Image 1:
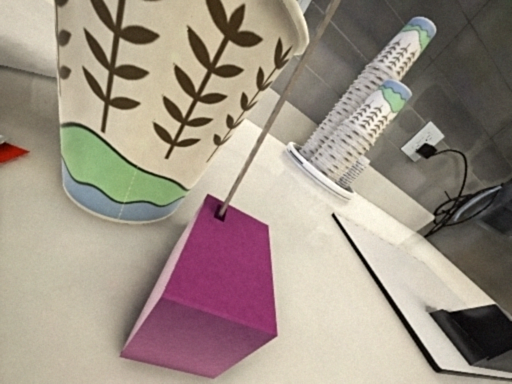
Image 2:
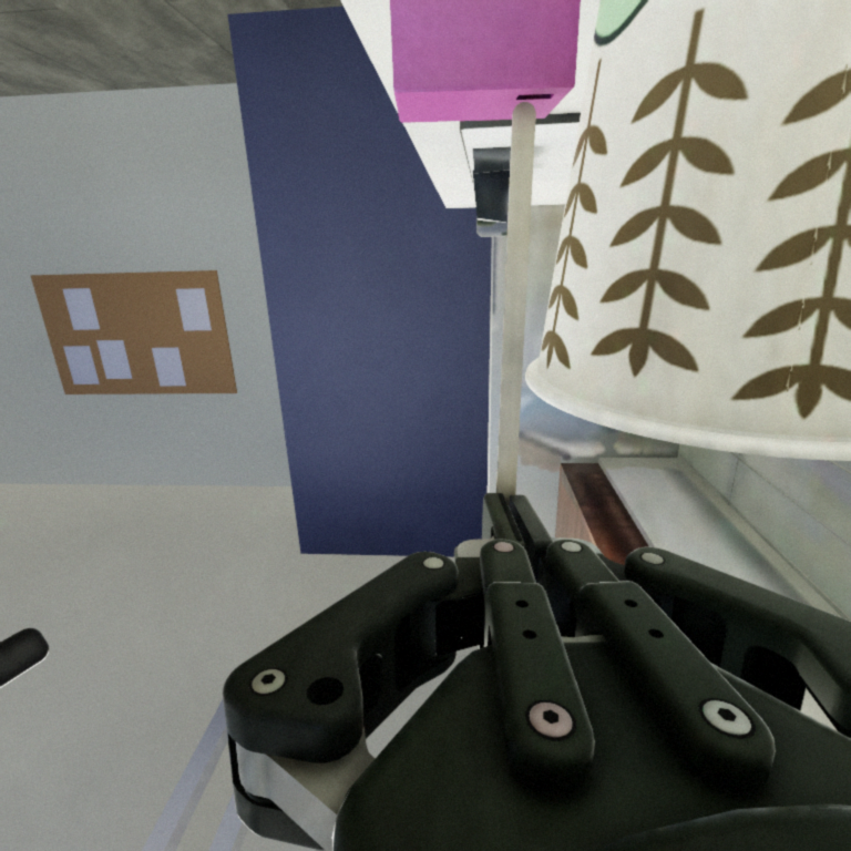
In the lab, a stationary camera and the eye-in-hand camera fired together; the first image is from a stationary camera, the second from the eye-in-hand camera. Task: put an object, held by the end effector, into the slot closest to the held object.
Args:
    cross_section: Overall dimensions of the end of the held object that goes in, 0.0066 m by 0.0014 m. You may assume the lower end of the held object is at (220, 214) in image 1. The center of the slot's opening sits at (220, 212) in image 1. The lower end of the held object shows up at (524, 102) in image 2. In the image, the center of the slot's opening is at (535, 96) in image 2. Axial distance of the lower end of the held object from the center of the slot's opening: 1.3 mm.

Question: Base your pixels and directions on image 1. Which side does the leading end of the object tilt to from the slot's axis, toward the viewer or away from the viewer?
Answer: Away
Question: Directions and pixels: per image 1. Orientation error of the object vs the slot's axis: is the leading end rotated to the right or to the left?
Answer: Right
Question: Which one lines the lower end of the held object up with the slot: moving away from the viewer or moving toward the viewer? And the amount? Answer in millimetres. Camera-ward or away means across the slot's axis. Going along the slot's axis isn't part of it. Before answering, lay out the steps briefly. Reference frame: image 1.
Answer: Image 1: leading end at (220, 214), slot at (220, 212)
Image 2: leading end at (524, 102), slot at (535, 96)
Let g be the gap along the axis, d the offset away from image 1's camera, and s the offset to the right in image 1
s ≈ 0.2 mm
In image 1 it looks -0.6 mm out along the axis: 0.81 g + 0.59 d = -0.6
In image 2 it looks -2.8 mm across the axis (right is positive): 0.92 d - 0.39 s = -2.8
Solving: g = 1.4 mm, d = -3.0 mm
So: Away, 3.0 mm
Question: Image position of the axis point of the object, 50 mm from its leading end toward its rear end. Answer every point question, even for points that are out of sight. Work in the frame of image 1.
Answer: (285, 94)
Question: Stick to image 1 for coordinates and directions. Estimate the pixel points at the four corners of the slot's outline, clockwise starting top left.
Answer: (217, 203), (227, 208), (223, 222), (213, 217)
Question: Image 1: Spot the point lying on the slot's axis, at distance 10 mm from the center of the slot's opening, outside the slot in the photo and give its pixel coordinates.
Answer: (232, 196)
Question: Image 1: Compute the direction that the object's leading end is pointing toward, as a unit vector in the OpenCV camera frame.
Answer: [-0.47, 0.75, 0.47]
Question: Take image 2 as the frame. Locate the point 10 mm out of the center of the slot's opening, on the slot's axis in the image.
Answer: (533, 137)
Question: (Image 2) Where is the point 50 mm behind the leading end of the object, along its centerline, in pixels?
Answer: (515, 286)
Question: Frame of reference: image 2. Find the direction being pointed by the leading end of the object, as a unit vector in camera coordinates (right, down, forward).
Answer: [0.01, -0.97, -0.25]
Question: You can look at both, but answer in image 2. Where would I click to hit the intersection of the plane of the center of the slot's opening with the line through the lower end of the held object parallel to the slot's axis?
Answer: (524, 96)
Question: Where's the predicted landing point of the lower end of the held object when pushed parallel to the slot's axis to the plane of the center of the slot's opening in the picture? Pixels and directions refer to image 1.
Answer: (218, 216)
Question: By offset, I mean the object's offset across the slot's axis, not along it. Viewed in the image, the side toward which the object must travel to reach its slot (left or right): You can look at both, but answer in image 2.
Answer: Right
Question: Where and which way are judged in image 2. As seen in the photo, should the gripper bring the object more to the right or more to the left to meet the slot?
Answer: It should bring it more to the right.
